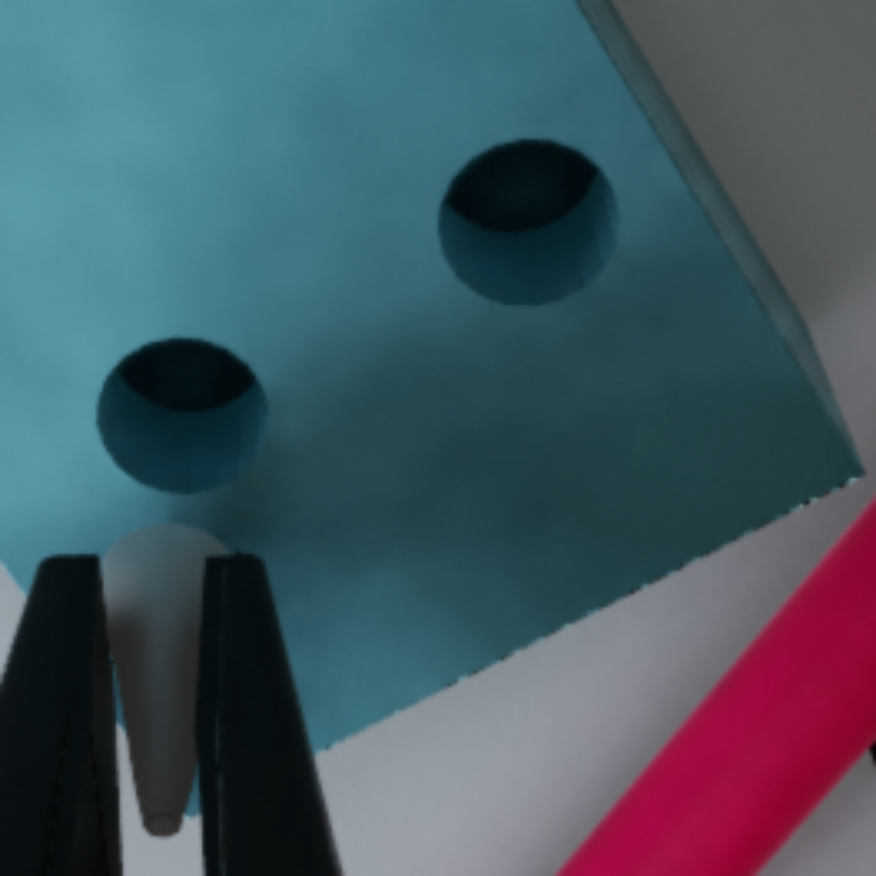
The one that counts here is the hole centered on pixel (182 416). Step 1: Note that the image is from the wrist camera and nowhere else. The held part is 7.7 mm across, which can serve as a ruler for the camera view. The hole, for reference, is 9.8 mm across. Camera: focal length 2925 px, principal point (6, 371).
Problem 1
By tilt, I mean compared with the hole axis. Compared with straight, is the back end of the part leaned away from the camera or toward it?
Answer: Away from the camera

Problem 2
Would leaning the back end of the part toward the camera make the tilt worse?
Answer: No

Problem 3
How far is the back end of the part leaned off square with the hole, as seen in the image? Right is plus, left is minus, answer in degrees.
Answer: 2.1°

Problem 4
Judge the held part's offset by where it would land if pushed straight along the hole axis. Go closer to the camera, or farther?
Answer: Closer.

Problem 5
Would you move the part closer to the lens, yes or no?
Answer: Yes

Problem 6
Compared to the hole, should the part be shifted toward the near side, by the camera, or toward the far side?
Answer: Toward the near side, 8.0 mm.
